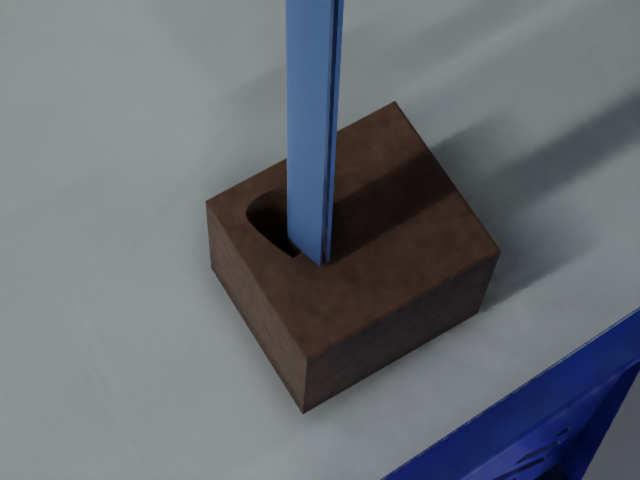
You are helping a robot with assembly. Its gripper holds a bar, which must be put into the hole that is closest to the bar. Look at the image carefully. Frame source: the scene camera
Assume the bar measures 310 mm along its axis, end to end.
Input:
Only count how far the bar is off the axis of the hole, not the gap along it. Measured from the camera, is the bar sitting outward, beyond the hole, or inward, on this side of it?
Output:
Inward

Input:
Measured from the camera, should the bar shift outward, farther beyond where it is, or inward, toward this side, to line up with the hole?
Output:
Outward

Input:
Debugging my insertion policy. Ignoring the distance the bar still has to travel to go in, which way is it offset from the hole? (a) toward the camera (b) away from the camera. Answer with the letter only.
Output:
a

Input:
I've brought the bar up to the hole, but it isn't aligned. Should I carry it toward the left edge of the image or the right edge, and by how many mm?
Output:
The left edge, 7.1 mm
